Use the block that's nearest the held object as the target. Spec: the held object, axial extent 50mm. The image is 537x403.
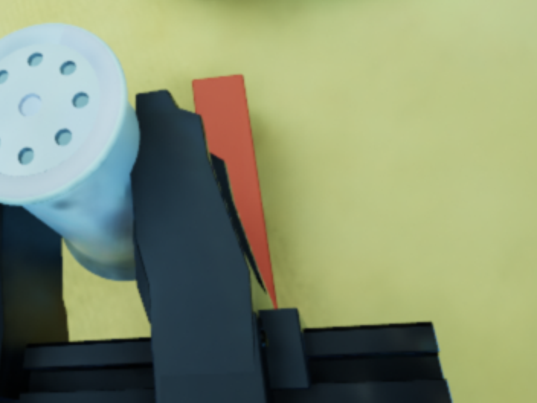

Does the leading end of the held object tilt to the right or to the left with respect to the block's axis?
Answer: Right
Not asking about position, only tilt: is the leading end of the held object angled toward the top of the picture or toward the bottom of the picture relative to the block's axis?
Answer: Down
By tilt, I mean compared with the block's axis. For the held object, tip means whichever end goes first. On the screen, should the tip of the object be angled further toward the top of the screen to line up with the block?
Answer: Yes
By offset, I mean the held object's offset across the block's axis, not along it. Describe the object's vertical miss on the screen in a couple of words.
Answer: Too far up
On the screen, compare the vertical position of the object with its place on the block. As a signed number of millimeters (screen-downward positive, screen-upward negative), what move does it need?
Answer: +5.7 mm
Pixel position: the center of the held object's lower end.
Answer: x=128, y=207
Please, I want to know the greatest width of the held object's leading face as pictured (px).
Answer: 146 px
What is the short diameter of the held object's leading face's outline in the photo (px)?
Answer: 135 px
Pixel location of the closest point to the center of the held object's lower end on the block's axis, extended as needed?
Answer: x=237, y=232
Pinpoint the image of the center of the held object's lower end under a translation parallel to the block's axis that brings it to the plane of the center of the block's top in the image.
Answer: x=148, y=227
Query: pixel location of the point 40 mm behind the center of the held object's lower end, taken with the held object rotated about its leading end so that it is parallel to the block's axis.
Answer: x=85, y=165
